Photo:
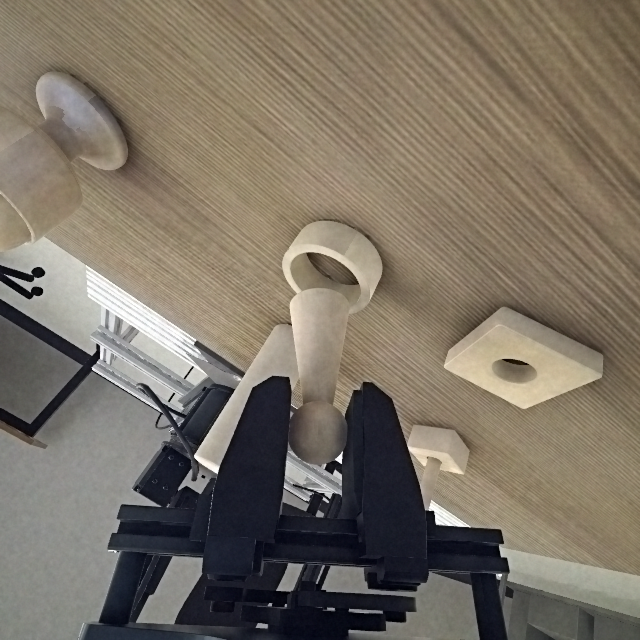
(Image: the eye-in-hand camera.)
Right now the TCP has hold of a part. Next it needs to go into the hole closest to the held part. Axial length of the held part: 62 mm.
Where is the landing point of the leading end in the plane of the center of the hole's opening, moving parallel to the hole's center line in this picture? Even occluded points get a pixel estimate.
[332, 284]
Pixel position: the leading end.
[319, 307]
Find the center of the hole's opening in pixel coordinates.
[324, 282]
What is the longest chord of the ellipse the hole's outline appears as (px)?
77 px
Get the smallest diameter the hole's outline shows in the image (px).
46 px
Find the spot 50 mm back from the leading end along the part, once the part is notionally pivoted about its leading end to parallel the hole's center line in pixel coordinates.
[258, 415]
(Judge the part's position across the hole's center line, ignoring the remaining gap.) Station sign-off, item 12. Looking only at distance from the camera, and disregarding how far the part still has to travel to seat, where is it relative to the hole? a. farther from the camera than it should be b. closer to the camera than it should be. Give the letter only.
b
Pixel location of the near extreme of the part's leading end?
[328, 288]
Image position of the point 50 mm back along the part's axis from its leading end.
[317, 426]
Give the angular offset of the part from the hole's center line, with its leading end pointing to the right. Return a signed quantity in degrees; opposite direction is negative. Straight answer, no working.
-22
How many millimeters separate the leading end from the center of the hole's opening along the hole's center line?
13 mm
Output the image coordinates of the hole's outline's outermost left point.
[290, 263]
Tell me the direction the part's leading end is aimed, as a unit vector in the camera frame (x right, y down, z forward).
[0.01, -0.80, 0.60]
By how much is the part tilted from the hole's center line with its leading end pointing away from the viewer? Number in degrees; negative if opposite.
10
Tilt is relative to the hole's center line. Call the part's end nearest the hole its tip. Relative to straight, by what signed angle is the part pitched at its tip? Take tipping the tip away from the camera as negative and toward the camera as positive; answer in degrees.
-10°
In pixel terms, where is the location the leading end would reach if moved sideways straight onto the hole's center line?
[311, 304]
